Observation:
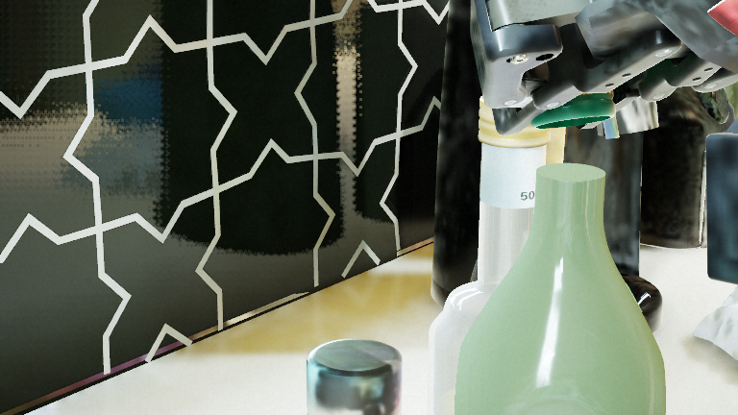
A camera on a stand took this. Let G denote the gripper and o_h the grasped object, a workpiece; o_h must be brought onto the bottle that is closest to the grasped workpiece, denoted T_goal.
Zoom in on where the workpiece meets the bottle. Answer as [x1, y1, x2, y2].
[500, 50, 630, 180]
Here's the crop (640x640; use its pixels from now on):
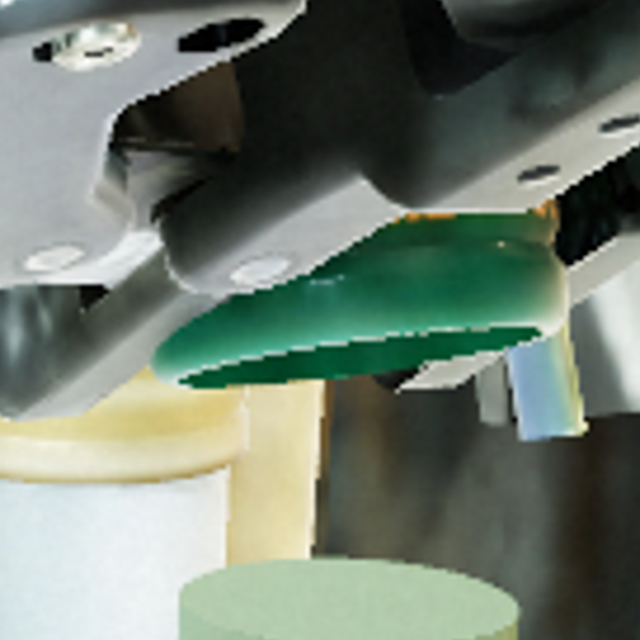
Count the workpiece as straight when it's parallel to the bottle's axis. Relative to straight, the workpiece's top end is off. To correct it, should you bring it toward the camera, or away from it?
toward
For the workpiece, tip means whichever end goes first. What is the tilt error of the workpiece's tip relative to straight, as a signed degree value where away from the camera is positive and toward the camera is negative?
-18.2°
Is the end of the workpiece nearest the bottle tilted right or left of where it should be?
right
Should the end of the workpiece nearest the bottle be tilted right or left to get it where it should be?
left
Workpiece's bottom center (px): (360,357)
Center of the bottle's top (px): (347,601)
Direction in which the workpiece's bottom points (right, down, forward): [0.12, 0.99, -0.05]
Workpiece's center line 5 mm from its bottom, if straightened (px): (363,291)
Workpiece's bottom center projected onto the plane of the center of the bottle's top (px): (347,602)
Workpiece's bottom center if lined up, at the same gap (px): (360,357)
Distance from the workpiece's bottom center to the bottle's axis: 0 mm
